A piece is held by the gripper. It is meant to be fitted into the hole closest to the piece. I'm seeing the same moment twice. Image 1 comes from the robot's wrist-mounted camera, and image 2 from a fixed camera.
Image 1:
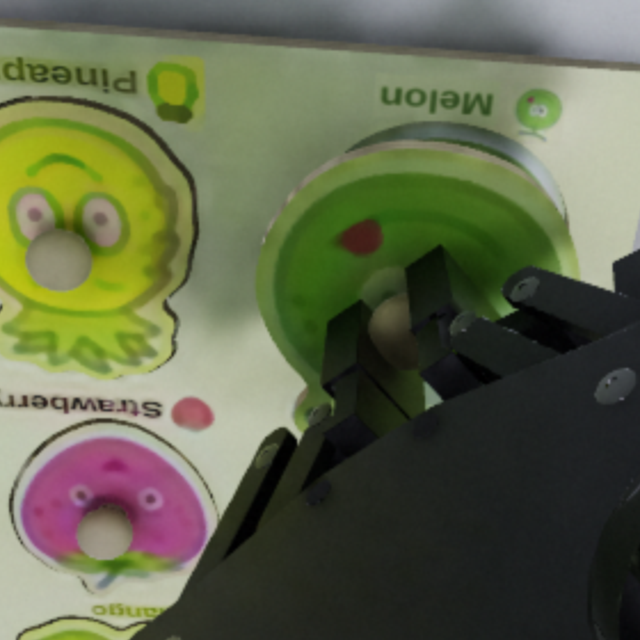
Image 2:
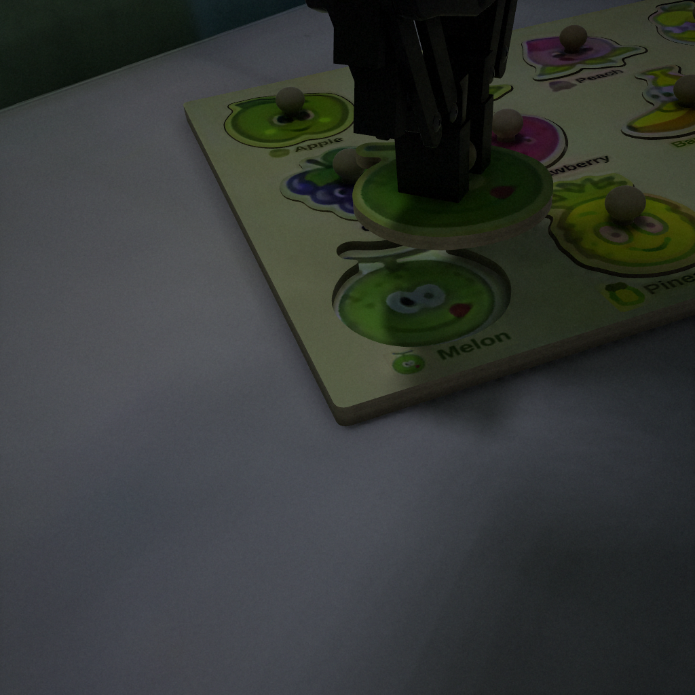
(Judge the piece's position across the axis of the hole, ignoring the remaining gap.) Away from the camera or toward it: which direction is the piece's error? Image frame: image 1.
Toward the camera.

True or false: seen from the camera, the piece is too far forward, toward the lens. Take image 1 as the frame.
True

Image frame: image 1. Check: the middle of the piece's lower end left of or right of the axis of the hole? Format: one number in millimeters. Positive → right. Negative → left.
-4.3

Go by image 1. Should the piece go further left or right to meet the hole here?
right

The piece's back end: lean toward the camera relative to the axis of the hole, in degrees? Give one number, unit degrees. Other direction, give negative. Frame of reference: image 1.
-0.5

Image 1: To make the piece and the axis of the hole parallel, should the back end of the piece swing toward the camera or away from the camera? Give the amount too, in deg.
Toward, 0.5 degrees
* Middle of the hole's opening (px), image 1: (435, 270)
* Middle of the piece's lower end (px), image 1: (417, 315)
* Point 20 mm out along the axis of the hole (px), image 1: (441, 316)
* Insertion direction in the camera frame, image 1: [-0.01, -0.48, 0.88]
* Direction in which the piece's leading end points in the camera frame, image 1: [0.00, -0.48, 0.87]
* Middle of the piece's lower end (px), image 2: (440, 188)
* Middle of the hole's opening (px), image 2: (411, 280)
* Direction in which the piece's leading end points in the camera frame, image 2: [0.08, 0.76, 0.64]
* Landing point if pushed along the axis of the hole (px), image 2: (440, 289)
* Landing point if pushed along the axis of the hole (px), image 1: (409, 232)
